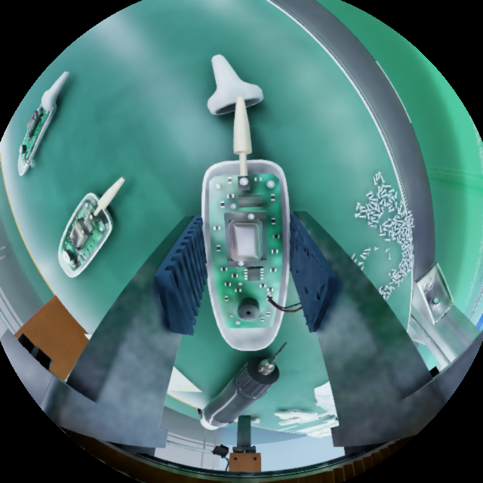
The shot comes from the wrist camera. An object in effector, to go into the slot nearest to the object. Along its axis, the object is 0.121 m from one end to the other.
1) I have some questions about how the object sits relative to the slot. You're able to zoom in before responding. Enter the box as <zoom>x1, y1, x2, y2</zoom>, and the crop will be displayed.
<zoom>160, 20, 300, 160</zoom>
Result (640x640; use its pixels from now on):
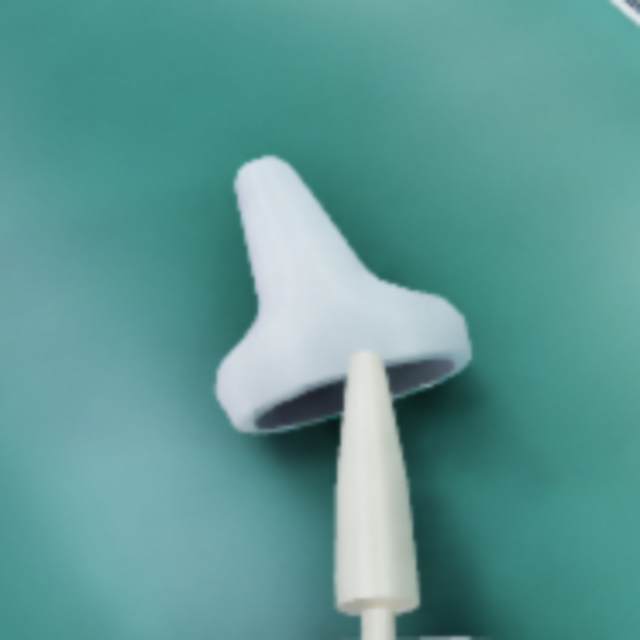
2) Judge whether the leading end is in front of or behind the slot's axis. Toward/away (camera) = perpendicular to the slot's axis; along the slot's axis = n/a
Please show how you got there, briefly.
Leading end at (365, 358), slot at (355, 392)
Gap along the axis ≈ 2.5 mm
Pushed straight in, it lands at (356, 336)
Its miss has a component of 52.3 px toward the viewer
Scale that way ≈ 3.86 px/mm
Offset = 52.3 / 3.86 = 13.5 mm
=> in front
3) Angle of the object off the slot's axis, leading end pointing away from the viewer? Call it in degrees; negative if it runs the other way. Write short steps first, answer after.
If it were straight, the object would be seen about 66° from end-on
It's seen about 58° from end-on
Its back end leans 66 - 58 = 8° toward the viewer, so its leading end points away from the viewer
=> +8
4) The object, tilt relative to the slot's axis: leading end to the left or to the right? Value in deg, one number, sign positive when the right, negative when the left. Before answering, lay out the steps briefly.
Leading end at (365, 358)
20 mm back along its center line: (375, 556)
If it were straight, that would be at (440, 552)
The difference has a component of 61.6 px to the left
At about 11.83 px/mm, that's 61.6 / 11.83 = 5.2 mm
Its back end leans asin(5.2 / 20) = 15° that way, so its leading end points to the right
=> +15
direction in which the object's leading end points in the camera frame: [-0.04, -0.97, -0.23]
